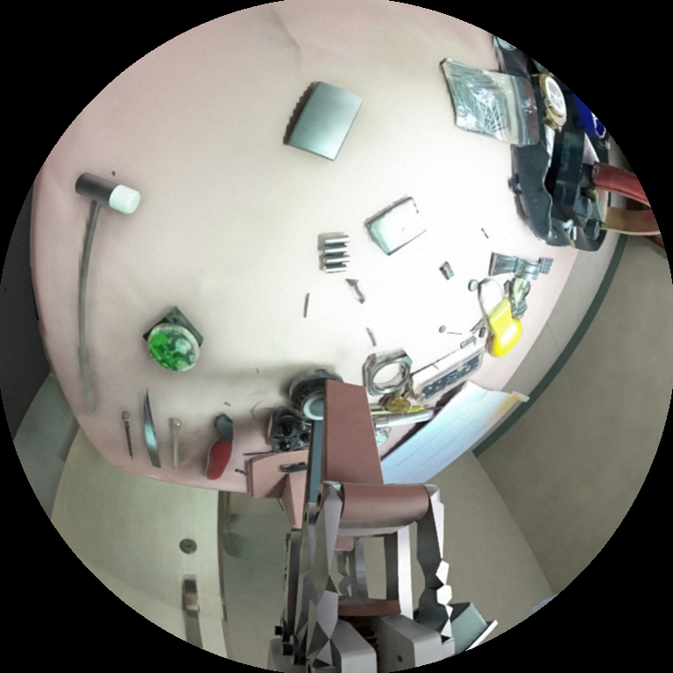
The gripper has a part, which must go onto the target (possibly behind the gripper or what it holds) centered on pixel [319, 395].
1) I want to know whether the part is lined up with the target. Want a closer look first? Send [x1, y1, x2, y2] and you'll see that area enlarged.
[270, 350, 370, 450]
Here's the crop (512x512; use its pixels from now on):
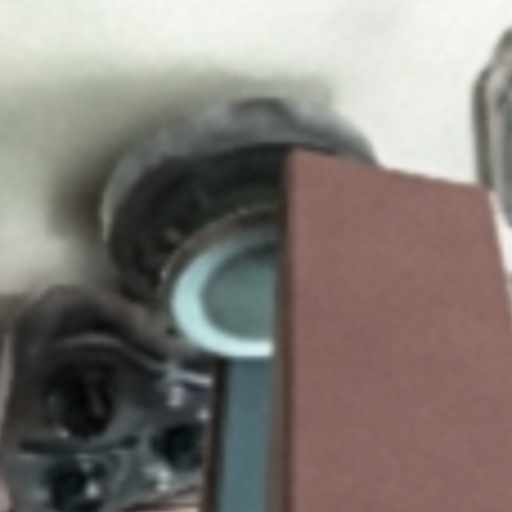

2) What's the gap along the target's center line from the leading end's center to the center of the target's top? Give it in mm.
9.4 mm

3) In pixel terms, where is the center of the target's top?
(254, 234)

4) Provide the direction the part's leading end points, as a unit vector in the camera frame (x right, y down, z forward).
[-0.24, -0.55, 0.80]

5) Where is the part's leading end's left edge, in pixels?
(161, 301)

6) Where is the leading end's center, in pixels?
(270, 274)

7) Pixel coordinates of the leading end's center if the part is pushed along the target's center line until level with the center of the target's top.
(251, 210)

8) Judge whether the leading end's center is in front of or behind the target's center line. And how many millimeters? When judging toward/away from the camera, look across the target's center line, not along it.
4.2 mm in front

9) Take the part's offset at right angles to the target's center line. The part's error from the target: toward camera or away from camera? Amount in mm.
Toward camera, 4.2 mm.

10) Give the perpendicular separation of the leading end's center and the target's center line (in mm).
4.3

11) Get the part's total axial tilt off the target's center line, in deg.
2
